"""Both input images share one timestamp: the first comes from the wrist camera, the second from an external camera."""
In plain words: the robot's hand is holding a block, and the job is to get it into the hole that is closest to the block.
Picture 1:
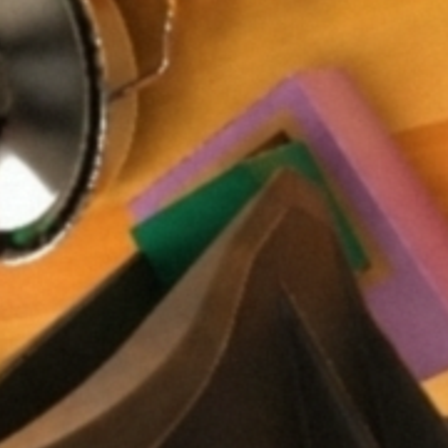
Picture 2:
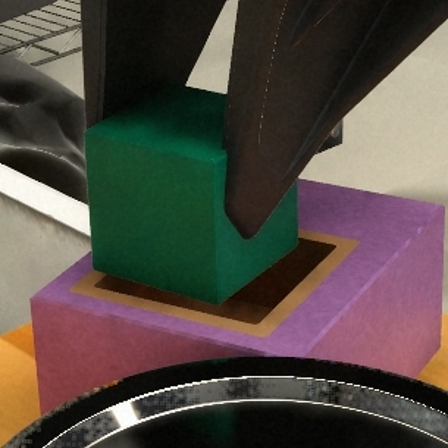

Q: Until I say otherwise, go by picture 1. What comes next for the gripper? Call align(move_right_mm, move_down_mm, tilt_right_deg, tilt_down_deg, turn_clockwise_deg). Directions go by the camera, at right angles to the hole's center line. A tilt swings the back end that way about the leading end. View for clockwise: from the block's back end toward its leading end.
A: align(-3.7, 2.7, 0, 0, -5)

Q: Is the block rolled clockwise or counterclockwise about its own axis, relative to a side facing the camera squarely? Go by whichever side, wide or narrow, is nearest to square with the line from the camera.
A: Clockwise
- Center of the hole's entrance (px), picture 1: [268, 236]
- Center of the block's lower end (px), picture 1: [282, 227]
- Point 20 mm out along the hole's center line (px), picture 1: [225, 263]
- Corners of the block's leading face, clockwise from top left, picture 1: [202, 197], [303, 137], [370, 259], [263, 308]
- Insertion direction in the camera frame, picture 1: [0.41, -0.21, 0.89]
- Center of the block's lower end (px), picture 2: [196, 258]
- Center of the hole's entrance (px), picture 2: [217, 265]
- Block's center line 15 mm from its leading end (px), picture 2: [193, 187]
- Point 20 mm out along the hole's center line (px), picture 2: [213, 170]
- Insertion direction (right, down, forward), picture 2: [0.05, 0.90, 0.43]
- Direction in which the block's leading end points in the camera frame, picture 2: [0.05, 0.90, 0.43]
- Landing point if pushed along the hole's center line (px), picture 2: [196, 261]
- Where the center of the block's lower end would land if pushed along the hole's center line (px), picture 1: [283, 226]
